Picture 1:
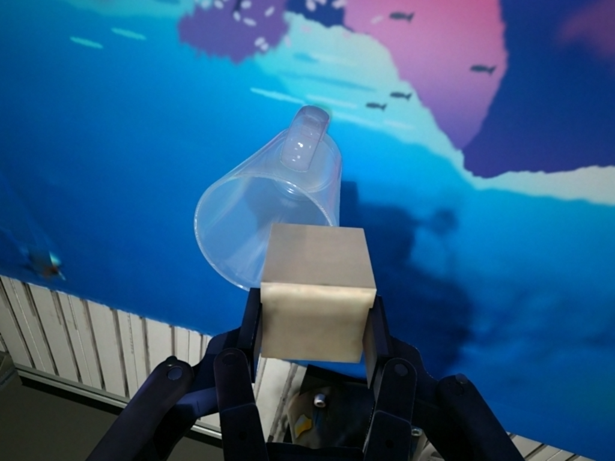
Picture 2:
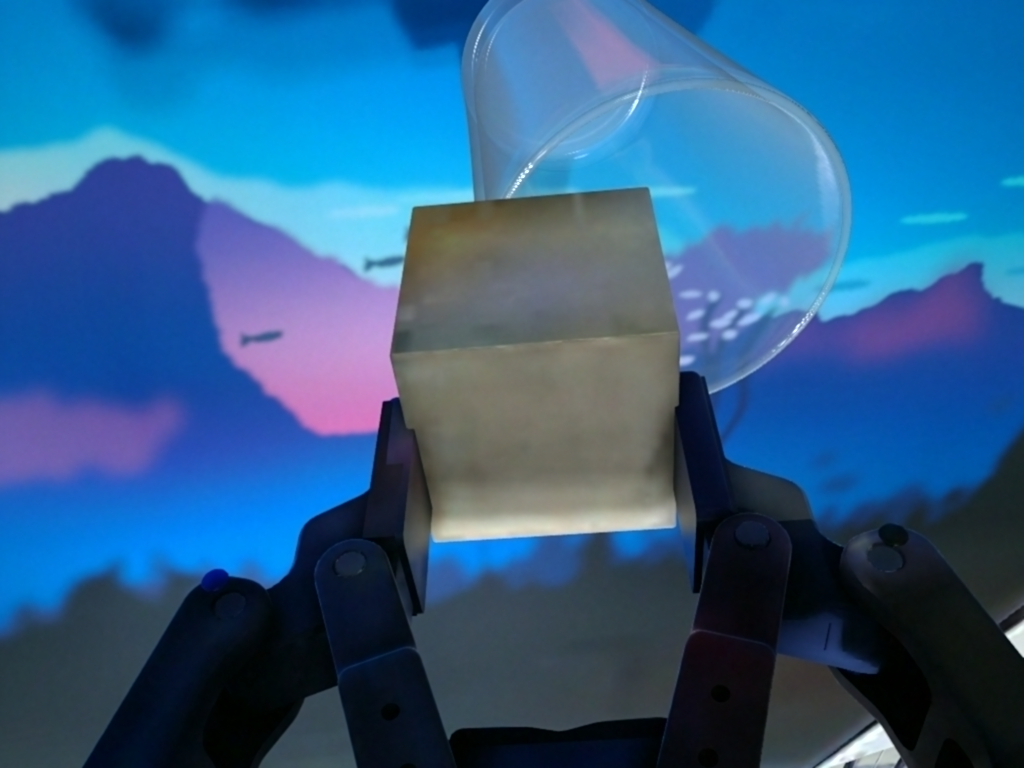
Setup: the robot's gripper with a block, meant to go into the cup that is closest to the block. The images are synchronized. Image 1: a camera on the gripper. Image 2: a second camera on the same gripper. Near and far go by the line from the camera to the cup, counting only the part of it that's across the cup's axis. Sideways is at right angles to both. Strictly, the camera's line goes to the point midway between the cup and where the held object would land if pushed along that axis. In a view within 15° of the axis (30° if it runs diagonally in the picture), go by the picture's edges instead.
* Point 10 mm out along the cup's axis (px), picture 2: [682, 289]
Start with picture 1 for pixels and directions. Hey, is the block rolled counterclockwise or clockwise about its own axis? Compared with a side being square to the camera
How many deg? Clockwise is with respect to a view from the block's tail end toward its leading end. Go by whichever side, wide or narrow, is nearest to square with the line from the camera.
Clockwise, 4°
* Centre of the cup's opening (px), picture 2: [669, 266]
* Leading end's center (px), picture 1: [314, 261]
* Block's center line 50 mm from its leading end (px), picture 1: [314, 327]
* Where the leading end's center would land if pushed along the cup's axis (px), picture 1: [316, 255]
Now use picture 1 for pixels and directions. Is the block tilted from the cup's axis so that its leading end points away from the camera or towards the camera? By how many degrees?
Away, 3°
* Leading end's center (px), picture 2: [539, 293]
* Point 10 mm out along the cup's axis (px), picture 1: [258, 252]
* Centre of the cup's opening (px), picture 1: [263, 242]
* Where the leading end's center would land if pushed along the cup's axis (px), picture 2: [534, 279]
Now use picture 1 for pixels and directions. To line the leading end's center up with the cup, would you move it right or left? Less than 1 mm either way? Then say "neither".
Left
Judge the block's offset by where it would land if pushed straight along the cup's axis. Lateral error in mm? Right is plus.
32.2 mm
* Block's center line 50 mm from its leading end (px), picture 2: [543, 447]
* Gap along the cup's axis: 5.9 mm
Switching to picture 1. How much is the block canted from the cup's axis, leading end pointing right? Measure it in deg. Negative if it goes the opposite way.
-9
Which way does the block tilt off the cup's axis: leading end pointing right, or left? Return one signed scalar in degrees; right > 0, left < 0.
-9
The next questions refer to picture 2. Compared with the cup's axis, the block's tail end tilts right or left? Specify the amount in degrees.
Left, 10°
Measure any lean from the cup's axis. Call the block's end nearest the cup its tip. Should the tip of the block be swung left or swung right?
It should be swung left.
